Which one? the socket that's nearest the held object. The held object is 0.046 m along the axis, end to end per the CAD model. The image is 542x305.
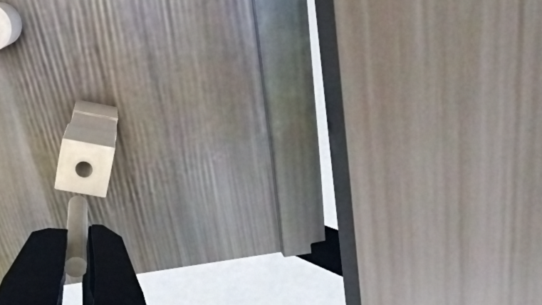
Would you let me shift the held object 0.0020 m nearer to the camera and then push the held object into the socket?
Not yet. Swing the held object's rear end 4° to the left, pivoting on its leading end. Then make that move, and slide it straight in.
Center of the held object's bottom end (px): (77, 203)
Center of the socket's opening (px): (83, 169)
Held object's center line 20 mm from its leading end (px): (77, 226)
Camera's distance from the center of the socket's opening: 21.9 cm
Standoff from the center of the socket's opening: 0.0329 m
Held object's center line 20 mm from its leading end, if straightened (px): (73, 227)
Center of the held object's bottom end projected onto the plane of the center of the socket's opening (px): (83, 172)
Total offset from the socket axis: 0.0021 m
